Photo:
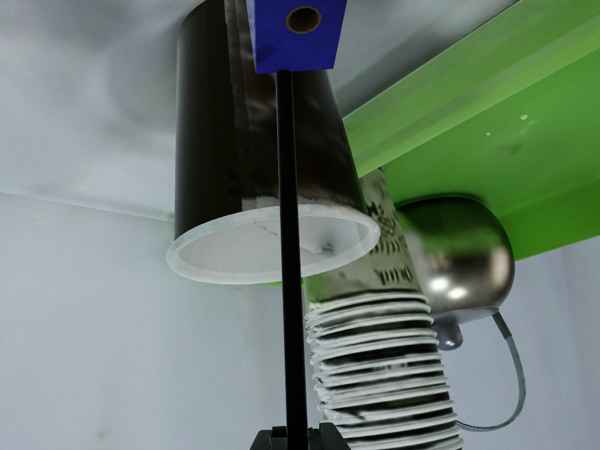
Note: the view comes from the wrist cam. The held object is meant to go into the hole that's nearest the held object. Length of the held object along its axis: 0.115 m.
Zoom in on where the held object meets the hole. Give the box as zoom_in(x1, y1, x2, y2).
zoom_in(170, 0, 380, 210)
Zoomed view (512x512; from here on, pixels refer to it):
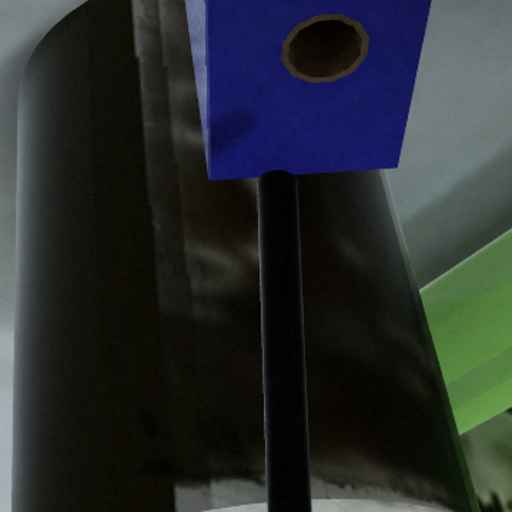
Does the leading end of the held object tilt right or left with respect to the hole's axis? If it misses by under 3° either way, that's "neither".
Right
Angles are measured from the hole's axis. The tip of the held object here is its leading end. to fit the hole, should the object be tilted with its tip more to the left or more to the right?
left
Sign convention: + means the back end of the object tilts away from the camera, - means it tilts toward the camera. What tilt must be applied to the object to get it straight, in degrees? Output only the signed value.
-2.0
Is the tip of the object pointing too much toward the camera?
Yes
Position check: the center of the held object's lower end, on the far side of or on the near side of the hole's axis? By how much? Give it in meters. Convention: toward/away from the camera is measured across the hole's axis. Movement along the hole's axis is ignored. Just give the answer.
0.0059 m to the far side
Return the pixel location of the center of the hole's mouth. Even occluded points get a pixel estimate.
(325, 49)
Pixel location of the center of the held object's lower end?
(277, 182)
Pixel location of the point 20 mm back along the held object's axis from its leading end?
(283, 354)
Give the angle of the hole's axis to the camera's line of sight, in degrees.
46.2
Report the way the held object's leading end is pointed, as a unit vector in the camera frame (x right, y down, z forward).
[-0.04, -0.95, 0.32]
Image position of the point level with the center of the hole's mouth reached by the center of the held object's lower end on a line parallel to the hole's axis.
(264, 103)
